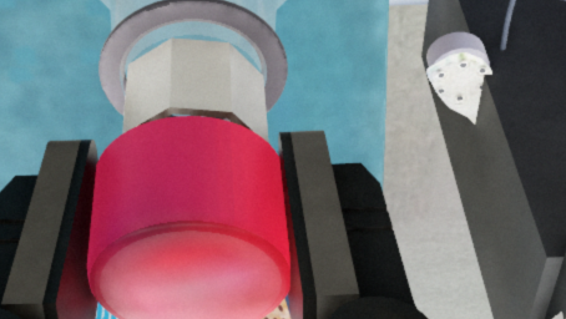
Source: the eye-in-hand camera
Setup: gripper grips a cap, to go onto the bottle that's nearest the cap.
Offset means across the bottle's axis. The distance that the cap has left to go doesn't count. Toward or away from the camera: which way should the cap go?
Toward the camera
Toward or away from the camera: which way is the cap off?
Away from the camera
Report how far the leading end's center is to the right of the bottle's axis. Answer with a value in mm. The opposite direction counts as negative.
-1
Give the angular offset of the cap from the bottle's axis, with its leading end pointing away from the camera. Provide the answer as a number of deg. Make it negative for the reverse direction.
-1
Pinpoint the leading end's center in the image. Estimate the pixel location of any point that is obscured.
(189, 181)
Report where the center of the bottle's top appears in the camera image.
(192, 160)
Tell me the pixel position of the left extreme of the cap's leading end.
(94, 181)
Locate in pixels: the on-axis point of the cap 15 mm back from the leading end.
(190, 261)
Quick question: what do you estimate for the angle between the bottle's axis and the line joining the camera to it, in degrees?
48°
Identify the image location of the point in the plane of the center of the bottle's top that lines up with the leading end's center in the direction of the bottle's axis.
(189, 170)
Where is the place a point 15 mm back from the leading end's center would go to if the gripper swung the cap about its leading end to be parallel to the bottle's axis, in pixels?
(188, 260)
